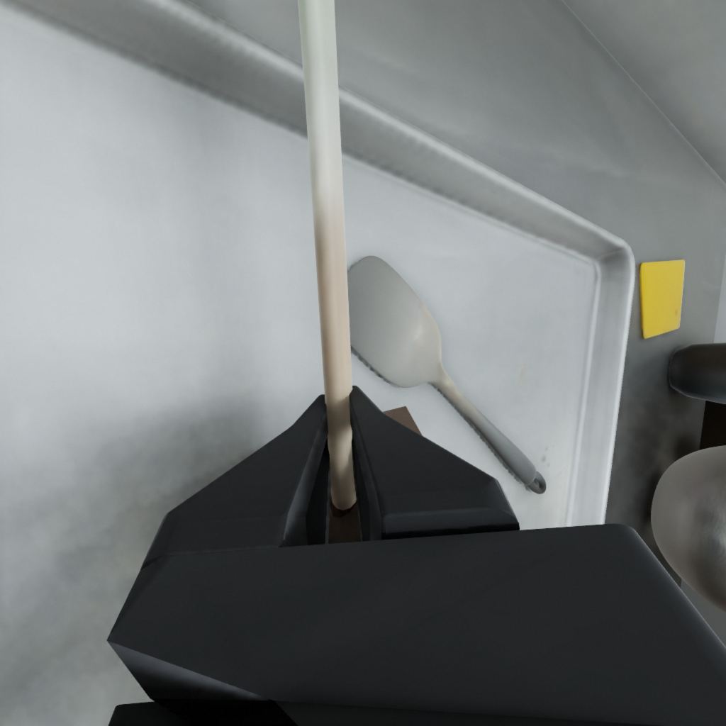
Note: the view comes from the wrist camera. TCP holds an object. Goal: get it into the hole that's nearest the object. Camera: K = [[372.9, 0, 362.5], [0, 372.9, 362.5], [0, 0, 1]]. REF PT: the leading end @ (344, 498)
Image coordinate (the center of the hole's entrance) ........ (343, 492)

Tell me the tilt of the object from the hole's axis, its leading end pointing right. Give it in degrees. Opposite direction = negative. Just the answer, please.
-11

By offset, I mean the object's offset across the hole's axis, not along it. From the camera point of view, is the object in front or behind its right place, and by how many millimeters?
In front, 5 mm
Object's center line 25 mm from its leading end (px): (340, 432)
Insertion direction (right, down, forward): [0.23, 0.94, 0.25]
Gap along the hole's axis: 0.1 cm
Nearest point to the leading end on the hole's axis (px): (342, 490)
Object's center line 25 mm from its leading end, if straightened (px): (326, 434)
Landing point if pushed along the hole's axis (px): (345, 501)
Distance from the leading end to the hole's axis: 0.5 cm
